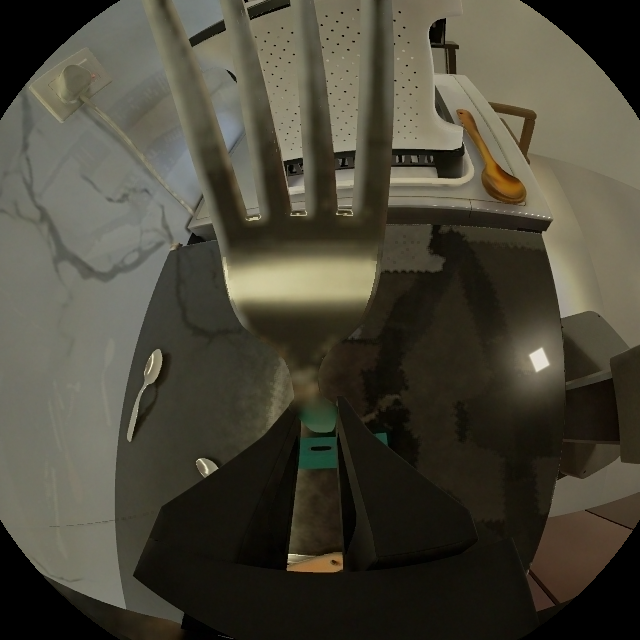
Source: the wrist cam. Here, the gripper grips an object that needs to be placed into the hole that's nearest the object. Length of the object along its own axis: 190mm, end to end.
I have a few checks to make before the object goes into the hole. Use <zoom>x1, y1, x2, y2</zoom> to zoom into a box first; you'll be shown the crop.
<zoom>290, 340, 410, 460</zoom>
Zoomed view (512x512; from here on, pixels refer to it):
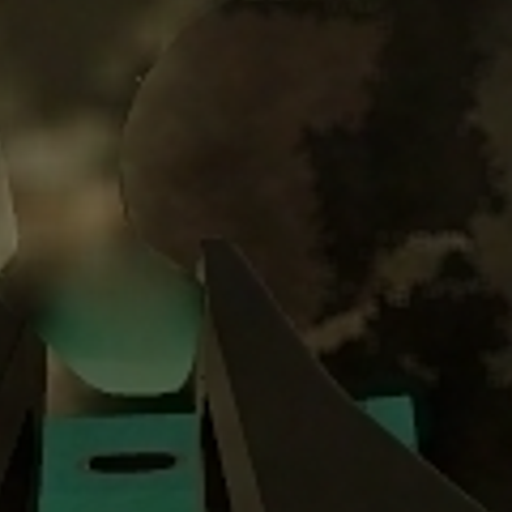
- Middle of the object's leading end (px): (141, 390)
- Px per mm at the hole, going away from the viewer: 5.2
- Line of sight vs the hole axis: 20°
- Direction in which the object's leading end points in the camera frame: [0.05, 0.52, 0.85]
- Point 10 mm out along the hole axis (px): (124, 443)
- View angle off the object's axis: 7°
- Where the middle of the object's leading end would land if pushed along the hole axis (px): (159, 461)
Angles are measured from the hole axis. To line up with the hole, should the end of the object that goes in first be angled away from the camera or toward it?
toward
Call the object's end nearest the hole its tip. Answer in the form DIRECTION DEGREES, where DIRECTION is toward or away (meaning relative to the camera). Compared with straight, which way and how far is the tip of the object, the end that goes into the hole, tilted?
away 17
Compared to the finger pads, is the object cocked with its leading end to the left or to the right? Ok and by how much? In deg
Right, 2°
